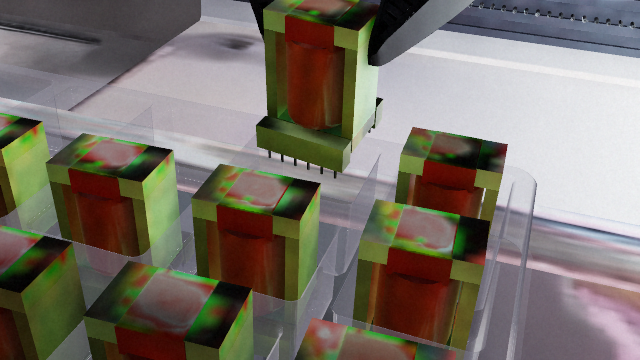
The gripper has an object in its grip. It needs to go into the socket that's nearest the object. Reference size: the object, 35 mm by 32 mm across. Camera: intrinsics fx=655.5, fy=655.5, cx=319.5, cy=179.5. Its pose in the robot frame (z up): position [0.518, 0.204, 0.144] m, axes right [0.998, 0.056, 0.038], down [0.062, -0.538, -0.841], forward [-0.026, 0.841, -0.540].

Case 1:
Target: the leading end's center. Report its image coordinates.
[321, 144]
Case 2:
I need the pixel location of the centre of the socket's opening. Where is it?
[314, 163]
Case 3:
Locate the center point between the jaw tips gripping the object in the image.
[317, 53]
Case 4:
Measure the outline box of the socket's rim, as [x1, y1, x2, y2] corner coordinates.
[238, 128, 383, 205]
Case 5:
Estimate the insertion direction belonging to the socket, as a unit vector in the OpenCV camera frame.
[-0.04, 0.84, 0.54]
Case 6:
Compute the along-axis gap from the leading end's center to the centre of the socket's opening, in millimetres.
6 mm
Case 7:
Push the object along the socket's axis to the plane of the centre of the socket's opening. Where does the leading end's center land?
[320, 157]
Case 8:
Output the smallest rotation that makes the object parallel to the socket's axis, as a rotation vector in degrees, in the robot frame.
[-6, 1, 0]
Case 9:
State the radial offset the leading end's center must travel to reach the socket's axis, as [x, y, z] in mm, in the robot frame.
[-1.8, -4.2, 0.0]
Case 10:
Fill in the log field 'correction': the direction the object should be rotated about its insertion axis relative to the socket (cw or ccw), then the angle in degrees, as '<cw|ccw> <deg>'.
ccw 6
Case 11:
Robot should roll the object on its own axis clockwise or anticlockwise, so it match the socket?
anticlockwise
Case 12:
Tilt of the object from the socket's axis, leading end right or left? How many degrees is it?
right, 1 deg
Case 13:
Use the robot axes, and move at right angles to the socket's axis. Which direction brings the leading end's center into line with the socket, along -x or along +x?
-x
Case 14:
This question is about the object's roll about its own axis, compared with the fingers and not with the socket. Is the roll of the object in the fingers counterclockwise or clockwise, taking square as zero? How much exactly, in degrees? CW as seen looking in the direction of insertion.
clockwise, 7 deg
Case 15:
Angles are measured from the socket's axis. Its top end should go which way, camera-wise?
Away from the camera.
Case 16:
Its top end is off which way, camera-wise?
Toward the camera.
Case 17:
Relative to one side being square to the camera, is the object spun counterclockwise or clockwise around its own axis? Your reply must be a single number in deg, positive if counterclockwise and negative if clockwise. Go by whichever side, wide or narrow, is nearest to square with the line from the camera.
-25
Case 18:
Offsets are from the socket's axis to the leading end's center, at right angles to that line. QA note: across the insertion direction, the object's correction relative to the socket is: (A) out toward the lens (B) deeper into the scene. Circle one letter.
A
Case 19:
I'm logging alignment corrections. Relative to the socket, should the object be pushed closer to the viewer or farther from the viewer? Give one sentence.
It should be pushed closer to the viewer.
